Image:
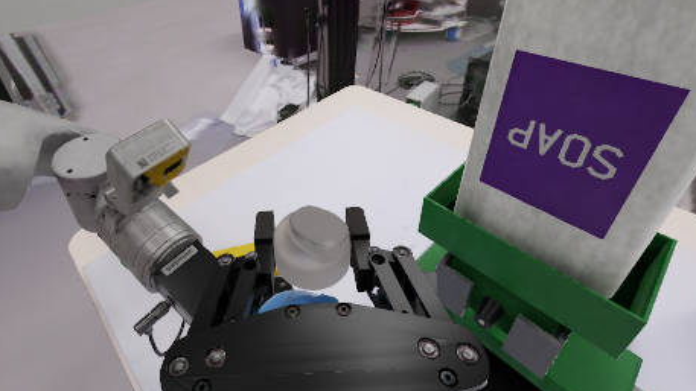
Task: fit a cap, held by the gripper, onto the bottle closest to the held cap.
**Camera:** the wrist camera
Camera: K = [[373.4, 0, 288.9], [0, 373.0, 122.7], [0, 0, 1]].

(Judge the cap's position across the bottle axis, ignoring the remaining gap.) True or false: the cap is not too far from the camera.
False
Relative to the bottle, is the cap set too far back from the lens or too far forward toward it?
Too far back from the lens, 8.0 mm.
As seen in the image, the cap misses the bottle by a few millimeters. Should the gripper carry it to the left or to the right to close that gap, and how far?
To the right, 4.8 mm
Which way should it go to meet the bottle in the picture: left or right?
Right
